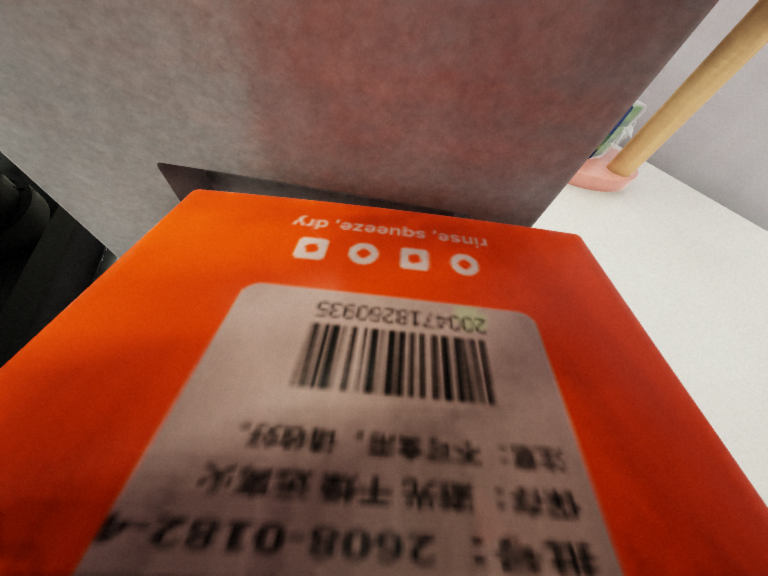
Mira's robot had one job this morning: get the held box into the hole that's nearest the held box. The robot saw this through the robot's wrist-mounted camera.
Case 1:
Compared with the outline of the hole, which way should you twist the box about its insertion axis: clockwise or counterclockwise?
Twist it clockwise.

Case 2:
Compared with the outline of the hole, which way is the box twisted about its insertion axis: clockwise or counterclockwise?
It's twisted counterclockwise.

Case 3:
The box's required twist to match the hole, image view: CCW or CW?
CW

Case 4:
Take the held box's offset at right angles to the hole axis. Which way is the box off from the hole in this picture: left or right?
right

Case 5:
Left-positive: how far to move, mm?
17 mm

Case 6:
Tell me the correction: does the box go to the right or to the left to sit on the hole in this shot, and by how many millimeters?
To the left, 17 millimeters

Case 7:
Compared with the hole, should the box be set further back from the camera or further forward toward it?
Further back

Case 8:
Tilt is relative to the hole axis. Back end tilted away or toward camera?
toward
